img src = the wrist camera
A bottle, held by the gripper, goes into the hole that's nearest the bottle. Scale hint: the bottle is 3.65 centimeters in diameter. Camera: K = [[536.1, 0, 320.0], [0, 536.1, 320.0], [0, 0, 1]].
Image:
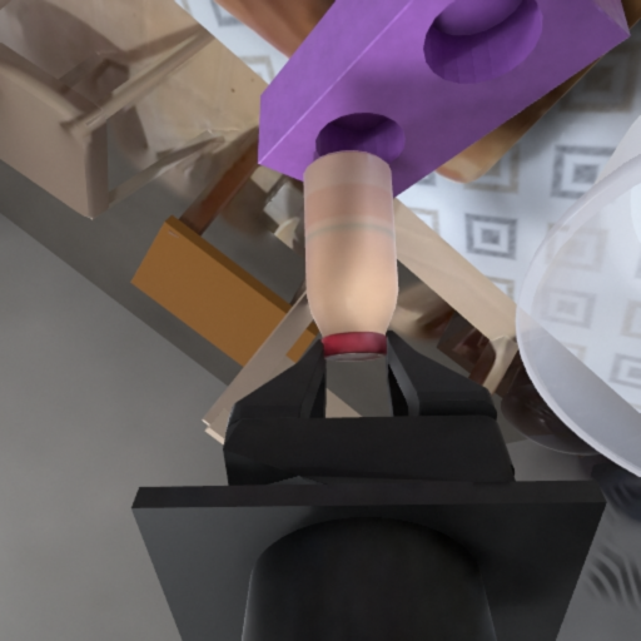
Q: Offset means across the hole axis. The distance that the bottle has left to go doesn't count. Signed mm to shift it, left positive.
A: -6.0 mm

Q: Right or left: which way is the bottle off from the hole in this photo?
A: It's off to the left.

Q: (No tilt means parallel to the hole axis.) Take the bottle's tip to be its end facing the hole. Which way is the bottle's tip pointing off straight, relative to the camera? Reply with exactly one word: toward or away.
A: toward

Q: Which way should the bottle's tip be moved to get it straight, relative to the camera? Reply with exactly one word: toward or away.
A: away

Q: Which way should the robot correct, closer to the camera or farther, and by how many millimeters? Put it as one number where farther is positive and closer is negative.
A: -5.4 mm

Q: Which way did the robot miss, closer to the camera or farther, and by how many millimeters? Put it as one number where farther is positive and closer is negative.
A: +5.4 mm
